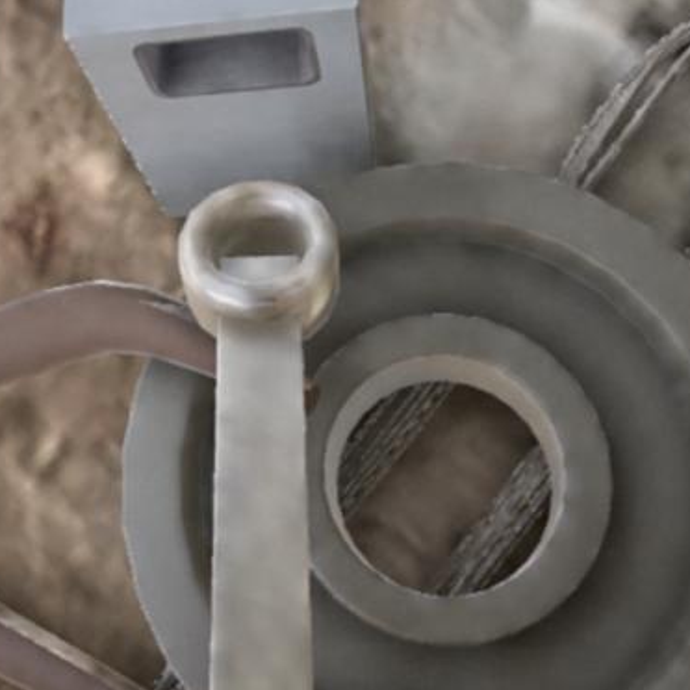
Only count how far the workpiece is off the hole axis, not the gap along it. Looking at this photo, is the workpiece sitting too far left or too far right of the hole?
It's sitting too far right.
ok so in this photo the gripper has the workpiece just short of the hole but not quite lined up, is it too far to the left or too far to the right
too far to the right
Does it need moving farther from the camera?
No.
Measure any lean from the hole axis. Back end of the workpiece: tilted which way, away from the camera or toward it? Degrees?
Toward the camera, 17°
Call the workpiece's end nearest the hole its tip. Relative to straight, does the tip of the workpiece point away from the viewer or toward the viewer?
away
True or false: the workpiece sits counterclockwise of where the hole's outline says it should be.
False.
